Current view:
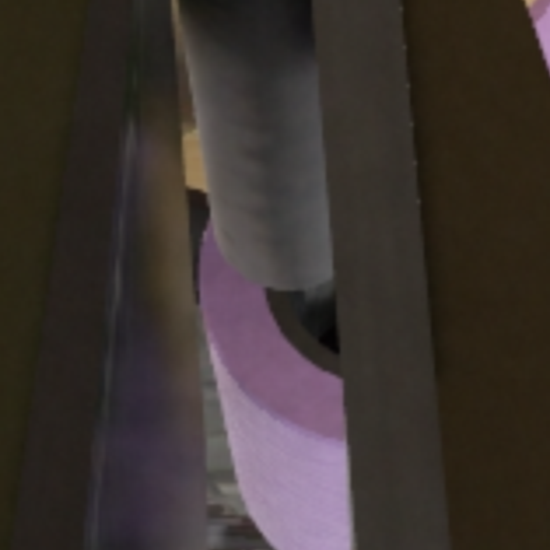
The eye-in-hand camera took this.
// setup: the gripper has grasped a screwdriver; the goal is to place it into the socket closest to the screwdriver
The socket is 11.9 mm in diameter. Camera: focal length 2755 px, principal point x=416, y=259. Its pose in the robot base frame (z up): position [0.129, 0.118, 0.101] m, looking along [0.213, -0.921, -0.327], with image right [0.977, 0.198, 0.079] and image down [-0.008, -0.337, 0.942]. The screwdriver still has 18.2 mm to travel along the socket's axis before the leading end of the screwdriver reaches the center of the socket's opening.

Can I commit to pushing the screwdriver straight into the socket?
Not yet. Tilt the screwdriver's tail end 2.7° towards the camera, pivoting on its leading end. Move the screwdriver 5.1 mm right and 3.5 mm away from the camera. Then push it straight in.

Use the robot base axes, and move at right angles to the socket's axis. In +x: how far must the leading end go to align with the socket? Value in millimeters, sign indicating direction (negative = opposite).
5.1

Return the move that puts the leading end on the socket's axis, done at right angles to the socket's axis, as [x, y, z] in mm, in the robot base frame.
[5.1, 1.0, -3.4]

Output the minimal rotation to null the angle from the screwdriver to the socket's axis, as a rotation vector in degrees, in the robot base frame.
[3, 1, 0]

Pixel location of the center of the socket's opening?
x=384, y=269

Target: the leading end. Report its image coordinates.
x=291, y=225

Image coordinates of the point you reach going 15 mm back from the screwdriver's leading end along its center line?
x=278, y=106

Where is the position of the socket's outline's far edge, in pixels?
x=378, y=176

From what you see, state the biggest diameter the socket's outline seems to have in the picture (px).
199 px

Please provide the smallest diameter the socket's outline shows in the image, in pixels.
187 px

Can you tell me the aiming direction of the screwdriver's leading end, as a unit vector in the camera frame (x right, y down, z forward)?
[0.00, 0.37, 0.93]

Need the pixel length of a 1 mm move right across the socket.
16.7

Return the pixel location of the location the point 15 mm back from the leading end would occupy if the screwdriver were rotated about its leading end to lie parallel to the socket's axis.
x=280, y=119

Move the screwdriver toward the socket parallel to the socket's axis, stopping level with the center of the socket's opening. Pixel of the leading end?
x=301, y=330

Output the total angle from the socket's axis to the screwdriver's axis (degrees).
2.7°
